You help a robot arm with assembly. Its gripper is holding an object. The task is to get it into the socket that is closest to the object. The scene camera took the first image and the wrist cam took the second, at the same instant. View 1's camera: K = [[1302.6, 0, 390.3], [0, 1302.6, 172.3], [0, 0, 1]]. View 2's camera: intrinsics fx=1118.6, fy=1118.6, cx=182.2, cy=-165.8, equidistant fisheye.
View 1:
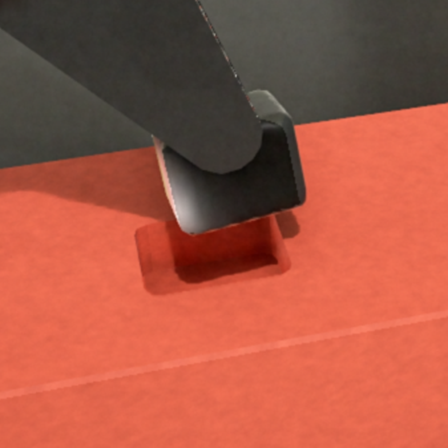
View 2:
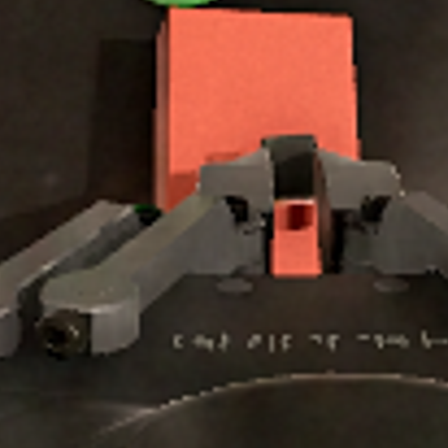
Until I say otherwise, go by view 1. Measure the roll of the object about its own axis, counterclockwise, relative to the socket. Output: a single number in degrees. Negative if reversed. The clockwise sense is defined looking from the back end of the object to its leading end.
+3

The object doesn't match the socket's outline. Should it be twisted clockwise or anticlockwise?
clockwise

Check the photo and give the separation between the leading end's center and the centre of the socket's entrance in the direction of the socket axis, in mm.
5.3

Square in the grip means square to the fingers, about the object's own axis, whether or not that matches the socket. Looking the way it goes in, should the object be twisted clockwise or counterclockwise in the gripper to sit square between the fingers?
It should be twisted clockwise in the gripper.

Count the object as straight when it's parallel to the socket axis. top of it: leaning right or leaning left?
left

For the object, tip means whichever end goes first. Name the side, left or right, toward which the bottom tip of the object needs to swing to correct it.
left

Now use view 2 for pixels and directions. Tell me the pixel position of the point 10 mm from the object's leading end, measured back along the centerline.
(290, 167)

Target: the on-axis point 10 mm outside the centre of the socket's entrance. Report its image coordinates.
(291, 184)

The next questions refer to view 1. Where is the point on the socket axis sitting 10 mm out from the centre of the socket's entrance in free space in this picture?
(203, 172)

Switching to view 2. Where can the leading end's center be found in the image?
(288, 174)

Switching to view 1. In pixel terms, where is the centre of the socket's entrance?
(211, 248)

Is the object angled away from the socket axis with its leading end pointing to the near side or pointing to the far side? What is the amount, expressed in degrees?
11 degrees to the near side

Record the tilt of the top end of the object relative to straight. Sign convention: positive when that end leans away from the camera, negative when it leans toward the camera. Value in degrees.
11°

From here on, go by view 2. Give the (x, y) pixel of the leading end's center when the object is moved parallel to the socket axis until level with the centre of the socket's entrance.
(282, 179)

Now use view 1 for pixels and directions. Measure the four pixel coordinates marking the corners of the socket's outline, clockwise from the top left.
(132, 226), (270, 204), (294, 272), (146, 297)

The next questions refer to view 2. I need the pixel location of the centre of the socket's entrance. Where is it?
(280, 194)

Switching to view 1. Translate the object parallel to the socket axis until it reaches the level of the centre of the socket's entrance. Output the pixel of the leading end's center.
(242, 246)

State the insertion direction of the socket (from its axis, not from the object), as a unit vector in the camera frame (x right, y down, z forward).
[0.02, 0.85, 0.53]

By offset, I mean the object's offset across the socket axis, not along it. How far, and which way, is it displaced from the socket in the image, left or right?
3.4 mm right

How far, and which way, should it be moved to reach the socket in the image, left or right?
3.4 mm left

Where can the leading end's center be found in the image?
(238, 207)

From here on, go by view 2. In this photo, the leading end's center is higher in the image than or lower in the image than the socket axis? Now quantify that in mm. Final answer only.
3.4 mm higher

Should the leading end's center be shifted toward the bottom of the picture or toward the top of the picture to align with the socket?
Down
